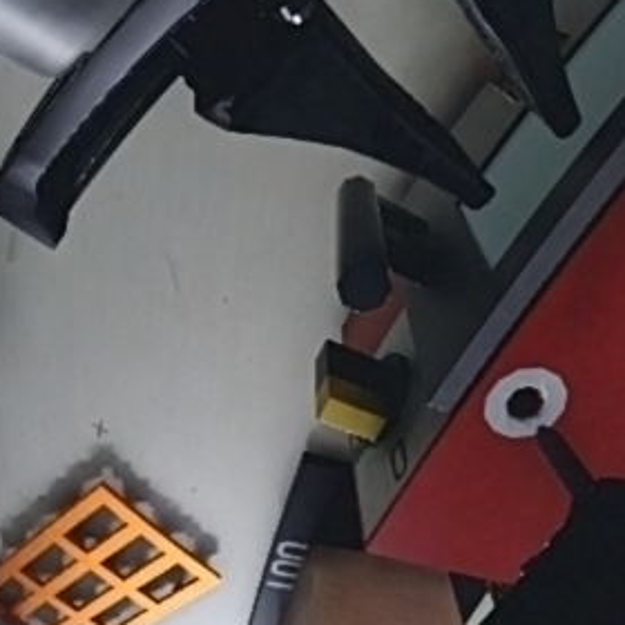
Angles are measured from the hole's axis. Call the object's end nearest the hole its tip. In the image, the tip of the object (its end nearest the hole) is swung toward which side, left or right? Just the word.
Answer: left
